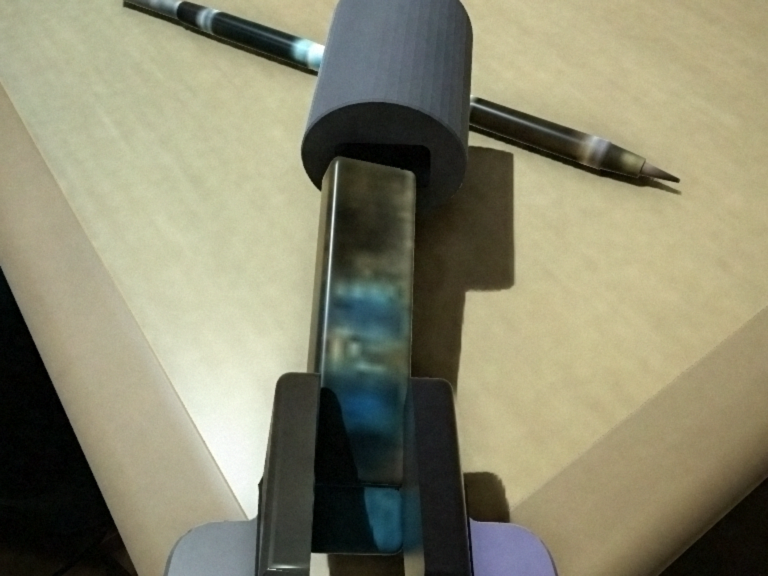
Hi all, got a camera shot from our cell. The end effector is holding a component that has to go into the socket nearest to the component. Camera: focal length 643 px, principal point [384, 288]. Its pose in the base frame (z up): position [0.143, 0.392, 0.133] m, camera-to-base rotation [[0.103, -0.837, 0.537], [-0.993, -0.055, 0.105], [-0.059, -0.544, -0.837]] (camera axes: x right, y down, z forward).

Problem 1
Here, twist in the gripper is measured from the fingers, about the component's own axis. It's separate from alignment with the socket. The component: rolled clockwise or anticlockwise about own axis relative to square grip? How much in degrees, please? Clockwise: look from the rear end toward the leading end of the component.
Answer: clockwise, 12°
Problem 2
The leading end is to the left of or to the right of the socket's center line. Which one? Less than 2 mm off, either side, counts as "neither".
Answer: left
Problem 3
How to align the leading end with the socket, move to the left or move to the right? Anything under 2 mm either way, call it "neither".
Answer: right
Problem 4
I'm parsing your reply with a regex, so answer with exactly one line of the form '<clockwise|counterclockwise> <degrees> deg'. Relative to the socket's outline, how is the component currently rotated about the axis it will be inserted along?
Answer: clockwise 23 deg
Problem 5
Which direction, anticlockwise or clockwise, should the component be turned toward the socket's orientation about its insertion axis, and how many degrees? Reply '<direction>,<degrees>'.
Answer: anticlockwise,23
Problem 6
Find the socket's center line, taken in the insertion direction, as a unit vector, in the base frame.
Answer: [1.00, 0.00, 0.00]
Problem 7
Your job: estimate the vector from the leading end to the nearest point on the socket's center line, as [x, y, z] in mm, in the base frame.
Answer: [0.0, -2.8, -0.1]
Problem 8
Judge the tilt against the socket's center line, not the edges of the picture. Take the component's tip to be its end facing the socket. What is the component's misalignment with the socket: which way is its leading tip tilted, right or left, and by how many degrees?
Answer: Left, 5 degrees
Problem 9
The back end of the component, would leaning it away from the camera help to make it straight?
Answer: No
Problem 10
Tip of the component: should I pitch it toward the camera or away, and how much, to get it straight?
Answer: Away, 13°
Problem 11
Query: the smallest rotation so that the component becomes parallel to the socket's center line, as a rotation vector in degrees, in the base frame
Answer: [0, 13, -3]
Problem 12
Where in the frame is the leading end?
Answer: [369, 172]
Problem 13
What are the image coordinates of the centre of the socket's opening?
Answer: [383, 166]
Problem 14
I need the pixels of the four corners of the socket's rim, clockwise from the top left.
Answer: [332, 142], [430, 145], [430, 188], [340, 185]
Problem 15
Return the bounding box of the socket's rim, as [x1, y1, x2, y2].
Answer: [332, 142, 430, 188]
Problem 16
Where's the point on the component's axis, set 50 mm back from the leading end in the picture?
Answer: [355, 408]
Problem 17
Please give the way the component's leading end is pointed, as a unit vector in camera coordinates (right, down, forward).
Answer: [0.04, -0.94, 0.33]
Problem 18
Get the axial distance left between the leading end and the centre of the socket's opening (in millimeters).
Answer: 2.1 mm
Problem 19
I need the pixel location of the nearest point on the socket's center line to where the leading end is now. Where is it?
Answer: [382, 173]
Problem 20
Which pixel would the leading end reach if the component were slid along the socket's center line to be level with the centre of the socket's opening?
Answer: [370, 165]
